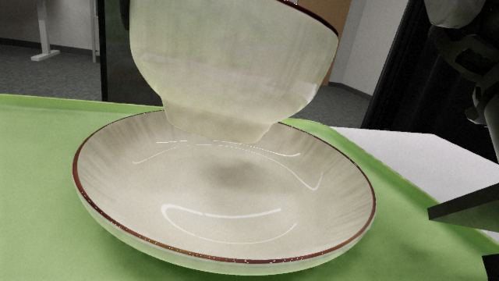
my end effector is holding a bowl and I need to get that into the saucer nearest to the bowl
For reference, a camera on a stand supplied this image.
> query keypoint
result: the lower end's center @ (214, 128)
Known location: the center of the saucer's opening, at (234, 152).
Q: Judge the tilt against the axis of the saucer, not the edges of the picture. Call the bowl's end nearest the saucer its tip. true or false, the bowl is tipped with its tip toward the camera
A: true
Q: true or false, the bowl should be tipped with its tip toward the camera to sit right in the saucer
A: false
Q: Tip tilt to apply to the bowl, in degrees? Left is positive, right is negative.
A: -5°
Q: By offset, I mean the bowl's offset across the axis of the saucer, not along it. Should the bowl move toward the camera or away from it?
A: away
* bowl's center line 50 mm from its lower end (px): (232, 46)
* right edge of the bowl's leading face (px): (259, 138)
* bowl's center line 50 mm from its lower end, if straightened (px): (225, 44)
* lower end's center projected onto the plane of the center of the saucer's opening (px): (211, 151)
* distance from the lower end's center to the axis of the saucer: 15.0 mm
